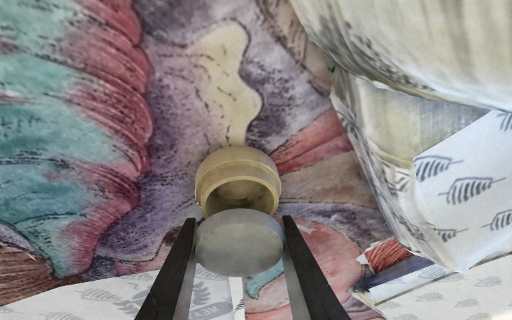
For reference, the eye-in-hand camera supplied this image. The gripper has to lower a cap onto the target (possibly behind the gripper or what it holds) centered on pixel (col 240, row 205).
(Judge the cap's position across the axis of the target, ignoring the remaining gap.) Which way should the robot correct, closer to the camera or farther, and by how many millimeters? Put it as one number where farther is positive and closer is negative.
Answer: -16 mm
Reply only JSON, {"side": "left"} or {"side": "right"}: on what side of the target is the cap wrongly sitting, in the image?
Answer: {"side": "left"}
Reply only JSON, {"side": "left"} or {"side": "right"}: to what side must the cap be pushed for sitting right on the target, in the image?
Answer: {"side": "right"}
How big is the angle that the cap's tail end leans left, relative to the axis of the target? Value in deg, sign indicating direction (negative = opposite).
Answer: +3.5
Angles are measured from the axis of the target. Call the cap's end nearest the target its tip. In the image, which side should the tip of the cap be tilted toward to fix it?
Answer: Left
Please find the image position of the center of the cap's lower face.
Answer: (239,237)
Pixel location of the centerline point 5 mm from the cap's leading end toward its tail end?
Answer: (239,247)
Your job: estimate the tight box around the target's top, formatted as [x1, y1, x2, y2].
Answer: [200, 175, 278, 230]
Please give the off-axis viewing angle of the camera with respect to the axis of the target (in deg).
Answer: 46.8
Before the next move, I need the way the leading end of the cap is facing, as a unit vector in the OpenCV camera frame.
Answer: [-0.06, -0.61, 0.79]
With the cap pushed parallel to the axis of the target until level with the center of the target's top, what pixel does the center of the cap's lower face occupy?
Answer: (238,229)
